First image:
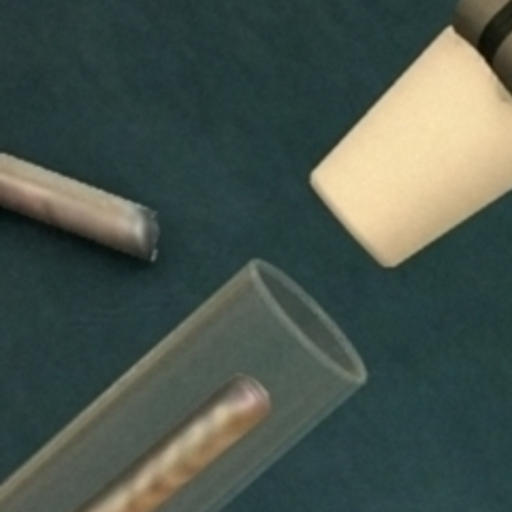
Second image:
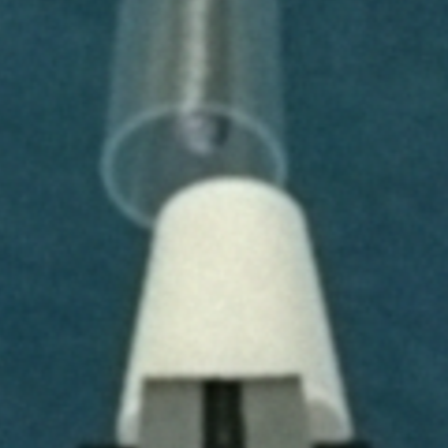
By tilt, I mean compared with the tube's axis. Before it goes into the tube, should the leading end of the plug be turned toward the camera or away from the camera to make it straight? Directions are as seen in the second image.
away

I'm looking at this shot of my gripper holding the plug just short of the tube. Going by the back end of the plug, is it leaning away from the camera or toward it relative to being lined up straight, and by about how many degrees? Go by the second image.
Away from the camera, 4°

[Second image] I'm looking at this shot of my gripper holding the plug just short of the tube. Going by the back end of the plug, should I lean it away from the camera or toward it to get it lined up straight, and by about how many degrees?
Toward the camera, 4°

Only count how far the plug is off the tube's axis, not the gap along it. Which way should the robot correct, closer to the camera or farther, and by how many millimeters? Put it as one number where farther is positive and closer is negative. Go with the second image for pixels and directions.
+4 mm

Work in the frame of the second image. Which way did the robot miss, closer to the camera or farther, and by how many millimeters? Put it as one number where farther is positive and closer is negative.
-4 mm

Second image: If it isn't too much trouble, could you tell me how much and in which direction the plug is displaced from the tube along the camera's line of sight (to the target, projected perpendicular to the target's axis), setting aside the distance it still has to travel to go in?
4 mm toward the camera

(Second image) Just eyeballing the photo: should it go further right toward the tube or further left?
It should go further left.

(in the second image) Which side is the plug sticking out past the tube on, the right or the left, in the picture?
right
